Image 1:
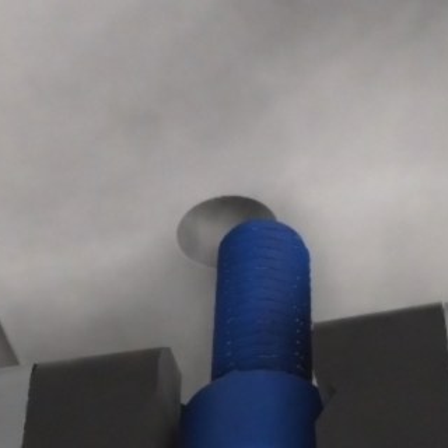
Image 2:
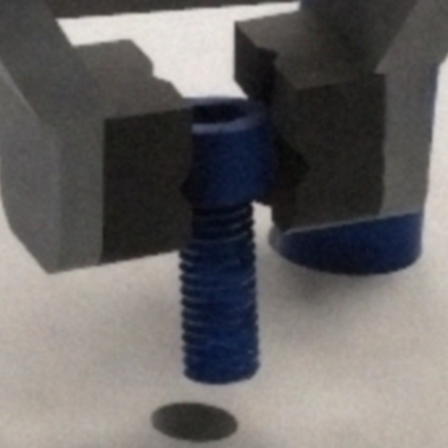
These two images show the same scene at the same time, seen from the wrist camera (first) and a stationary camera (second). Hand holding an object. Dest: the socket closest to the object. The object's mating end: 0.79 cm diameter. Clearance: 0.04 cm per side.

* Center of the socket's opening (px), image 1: (227, 233)
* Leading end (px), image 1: (263, 255)
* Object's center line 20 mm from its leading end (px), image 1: (260, 428)
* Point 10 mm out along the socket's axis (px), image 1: (236, 319)
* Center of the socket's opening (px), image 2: (194, 421)
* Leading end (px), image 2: (221, 372)
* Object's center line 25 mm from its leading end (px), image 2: (212, 140)
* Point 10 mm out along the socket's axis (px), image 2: (202, 332)
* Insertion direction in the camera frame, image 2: [-0.07, 0.92, 0.38]
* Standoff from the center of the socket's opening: 5 mm
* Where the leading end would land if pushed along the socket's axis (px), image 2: (218, 413)
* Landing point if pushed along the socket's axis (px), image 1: (258, 217)
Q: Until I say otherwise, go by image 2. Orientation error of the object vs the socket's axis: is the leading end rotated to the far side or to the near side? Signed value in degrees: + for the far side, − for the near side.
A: -4.9
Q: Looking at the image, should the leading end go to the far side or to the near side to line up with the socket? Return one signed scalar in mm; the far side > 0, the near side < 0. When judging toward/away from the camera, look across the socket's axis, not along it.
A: -2
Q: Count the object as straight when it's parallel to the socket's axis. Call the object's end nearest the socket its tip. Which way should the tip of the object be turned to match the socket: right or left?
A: Left
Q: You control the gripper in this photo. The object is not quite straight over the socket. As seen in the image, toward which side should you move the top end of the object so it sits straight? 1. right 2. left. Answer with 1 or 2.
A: 1
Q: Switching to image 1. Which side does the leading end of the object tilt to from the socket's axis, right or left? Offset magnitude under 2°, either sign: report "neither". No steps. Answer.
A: Right
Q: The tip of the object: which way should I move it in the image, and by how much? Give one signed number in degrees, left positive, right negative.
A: 5.5°
